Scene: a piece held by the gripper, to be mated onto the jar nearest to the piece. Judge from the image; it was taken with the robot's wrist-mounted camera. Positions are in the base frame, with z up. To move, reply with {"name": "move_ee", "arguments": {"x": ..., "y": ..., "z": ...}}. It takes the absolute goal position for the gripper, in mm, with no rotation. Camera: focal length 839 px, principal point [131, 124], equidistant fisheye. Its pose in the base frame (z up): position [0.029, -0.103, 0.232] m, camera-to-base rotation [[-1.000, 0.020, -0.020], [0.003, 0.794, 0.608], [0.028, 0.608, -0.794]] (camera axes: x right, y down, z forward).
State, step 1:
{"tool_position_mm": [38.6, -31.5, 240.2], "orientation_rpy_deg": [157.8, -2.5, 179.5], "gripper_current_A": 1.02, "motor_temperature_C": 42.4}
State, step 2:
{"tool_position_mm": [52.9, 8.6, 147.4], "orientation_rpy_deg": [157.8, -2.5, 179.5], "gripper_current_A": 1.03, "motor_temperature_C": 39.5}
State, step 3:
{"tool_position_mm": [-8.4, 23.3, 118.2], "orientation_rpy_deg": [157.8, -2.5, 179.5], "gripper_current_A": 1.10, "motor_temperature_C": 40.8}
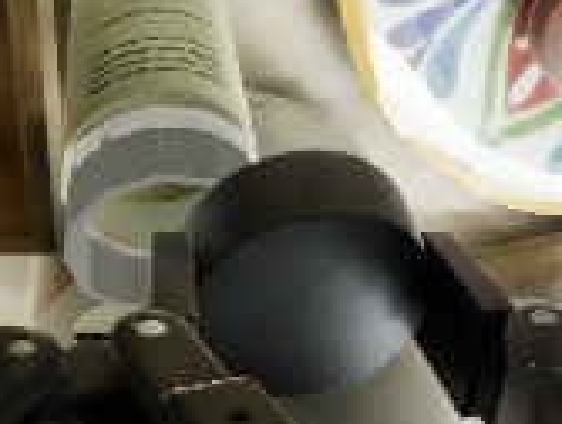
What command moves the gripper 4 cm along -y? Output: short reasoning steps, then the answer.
Now at [-8.4, 23.3, 118.2]
Move by [0.0, -40.0, 0.0]
x: -8.4 + 0.0 = -8.4
y: 23.3 - 40.0 = -16.7
z: 118.2 + 0.0 = 118.2
Answer: {"name": "move_ee", "arguments": {"x": -8.4, "y": -16.7, "z": 118.2}}

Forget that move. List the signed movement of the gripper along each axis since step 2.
[-61.3, 14.7, -29.2]

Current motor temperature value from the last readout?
40.8 C

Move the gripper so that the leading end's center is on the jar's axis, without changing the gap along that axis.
{"name": "move_ee", "arguments": {"x": 17.2, "y": 28.1, "z": 118.2}}
